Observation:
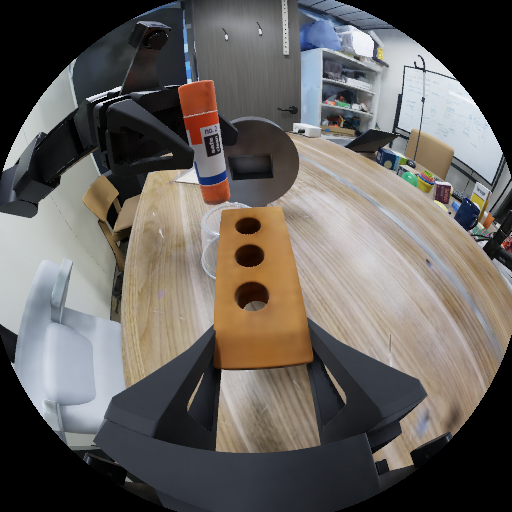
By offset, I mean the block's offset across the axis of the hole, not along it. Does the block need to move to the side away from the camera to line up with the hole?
No

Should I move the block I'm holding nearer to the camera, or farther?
I should move it nearer.

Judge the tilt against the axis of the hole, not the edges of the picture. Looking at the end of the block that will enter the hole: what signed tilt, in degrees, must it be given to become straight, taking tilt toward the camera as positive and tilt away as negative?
-4°
